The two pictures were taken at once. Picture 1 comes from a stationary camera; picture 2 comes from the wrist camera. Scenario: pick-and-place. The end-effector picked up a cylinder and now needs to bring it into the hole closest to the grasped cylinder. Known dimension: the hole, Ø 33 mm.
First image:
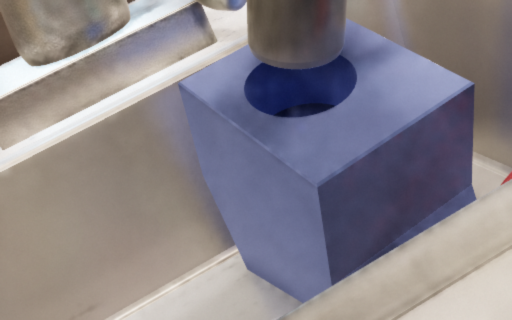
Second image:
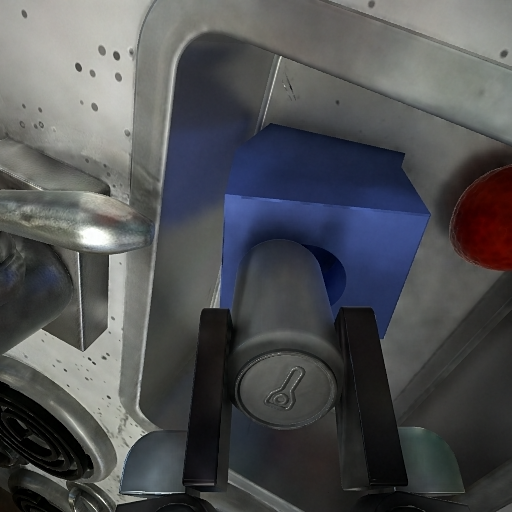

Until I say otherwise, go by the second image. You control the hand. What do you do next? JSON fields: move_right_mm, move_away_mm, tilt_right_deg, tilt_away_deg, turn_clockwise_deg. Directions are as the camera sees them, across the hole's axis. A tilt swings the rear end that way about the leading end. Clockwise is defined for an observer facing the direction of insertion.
{"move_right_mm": 7.4, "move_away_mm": 7.5, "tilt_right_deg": -2, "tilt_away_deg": 9, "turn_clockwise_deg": 0}
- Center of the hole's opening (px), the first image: (299, 81)
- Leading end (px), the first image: (296, 47)
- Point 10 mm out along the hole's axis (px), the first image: (295, 53)
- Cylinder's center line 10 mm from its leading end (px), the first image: (296, 16)
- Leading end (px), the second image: (278, 275)
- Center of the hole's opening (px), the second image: (299, 282)
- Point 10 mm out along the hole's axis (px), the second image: (301, 301)
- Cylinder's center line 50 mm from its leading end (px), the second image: (284, 378)
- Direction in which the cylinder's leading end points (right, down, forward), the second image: [0.02, -0.43, 0.90]
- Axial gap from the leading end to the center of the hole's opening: 5.0 mm
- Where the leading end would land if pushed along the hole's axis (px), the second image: (278, 266)
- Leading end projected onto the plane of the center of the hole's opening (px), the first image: (298, 60)
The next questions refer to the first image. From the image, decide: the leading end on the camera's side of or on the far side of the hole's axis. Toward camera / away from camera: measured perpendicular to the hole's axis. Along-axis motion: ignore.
Far side
